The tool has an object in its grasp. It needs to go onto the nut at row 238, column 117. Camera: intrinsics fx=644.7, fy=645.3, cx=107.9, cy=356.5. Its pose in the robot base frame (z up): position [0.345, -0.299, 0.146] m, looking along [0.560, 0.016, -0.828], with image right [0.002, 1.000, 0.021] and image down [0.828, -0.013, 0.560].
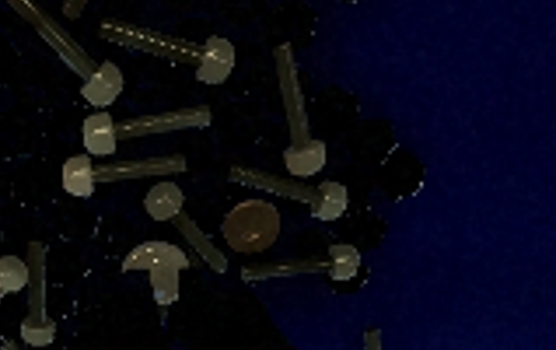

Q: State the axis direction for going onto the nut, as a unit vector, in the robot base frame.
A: [0.00, 0.00, -1.00]
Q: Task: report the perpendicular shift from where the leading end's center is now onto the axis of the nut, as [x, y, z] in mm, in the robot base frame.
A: [-2.8, -6.3, 0.0]
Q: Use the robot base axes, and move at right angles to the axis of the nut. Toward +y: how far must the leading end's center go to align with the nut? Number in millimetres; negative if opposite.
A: -6.3
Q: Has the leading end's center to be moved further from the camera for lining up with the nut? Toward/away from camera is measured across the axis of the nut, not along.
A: no
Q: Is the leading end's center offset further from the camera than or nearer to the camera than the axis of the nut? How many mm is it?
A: 3.6 mm further
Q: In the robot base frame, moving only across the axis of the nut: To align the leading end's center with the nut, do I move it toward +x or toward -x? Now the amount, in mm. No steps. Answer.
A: 2.8 mm -x
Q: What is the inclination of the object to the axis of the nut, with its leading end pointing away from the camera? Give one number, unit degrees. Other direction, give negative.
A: -2
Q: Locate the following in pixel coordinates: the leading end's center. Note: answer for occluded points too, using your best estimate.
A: (154, 271)
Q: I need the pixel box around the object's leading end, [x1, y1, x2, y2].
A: [121, 240, 188, 300]
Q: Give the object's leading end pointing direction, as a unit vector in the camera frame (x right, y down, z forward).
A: [-0.02, -0.59, 0.81]
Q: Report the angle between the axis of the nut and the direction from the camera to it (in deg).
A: 24
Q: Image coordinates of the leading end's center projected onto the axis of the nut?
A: (118, 257)
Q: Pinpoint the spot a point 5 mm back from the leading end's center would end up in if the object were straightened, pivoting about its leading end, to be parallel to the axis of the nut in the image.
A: (157, 285)
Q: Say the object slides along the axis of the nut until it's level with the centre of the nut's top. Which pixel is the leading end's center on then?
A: (151, 252)
